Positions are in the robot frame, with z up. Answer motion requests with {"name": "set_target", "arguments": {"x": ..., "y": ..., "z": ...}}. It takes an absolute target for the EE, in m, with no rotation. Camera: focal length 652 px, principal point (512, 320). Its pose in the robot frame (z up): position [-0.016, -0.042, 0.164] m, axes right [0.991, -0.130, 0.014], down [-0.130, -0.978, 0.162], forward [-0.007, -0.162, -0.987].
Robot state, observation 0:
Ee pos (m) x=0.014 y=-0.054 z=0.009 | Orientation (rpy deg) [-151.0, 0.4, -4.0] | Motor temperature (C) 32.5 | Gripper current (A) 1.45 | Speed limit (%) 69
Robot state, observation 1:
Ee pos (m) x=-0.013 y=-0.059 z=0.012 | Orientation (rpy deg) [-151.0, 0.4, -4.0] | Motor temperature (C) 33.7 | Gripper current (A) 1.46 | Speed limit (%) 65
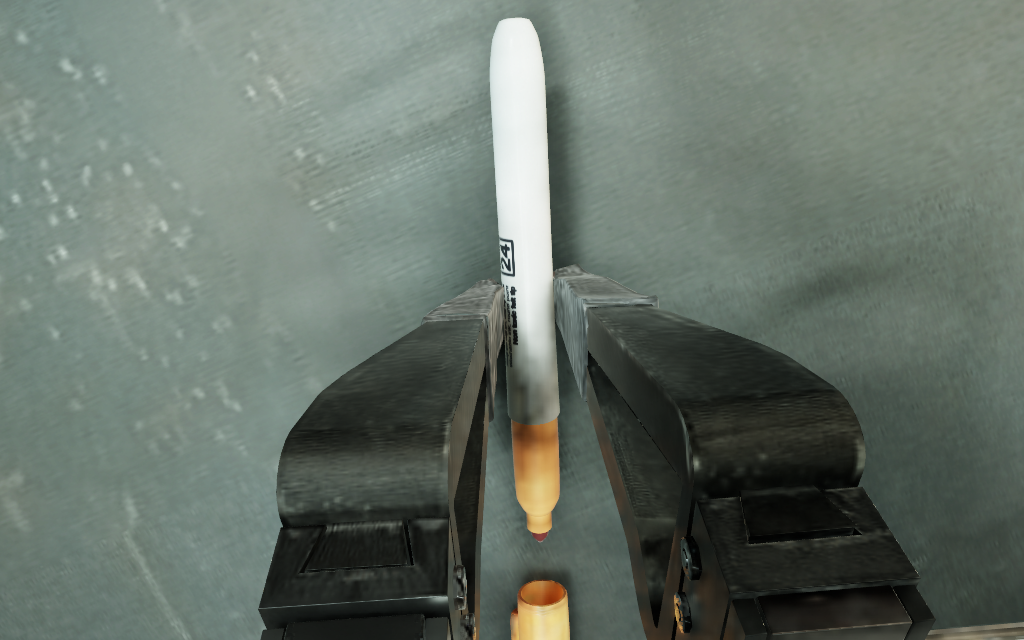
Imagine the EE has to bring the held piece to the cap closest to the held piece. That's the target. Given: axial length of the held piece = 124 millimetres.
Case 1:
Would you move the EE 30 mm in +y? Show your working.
Now at x=-0.013 y=-0.059 z=0.012
Move by x=0.000 y=0.030 z=0.000
x: -0.013 + 0.000 = -0.013
y: -0.059 + 0.030 = -0.029
z: 0.012 + 0.000 = 0.012
=> {"name": "set_target", "arguments": {"x": -0.013, "y": -0.029, "z": 0.012}}

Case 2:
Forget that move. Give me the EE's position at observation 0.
x=0.014 y=-0.054 z=0.009

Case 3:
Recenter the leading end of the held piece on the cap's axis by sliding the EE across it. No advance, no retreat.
{"name": "set_target", "arguments": {"x": -0.013, "y": -0.059, "z": 0.012}}
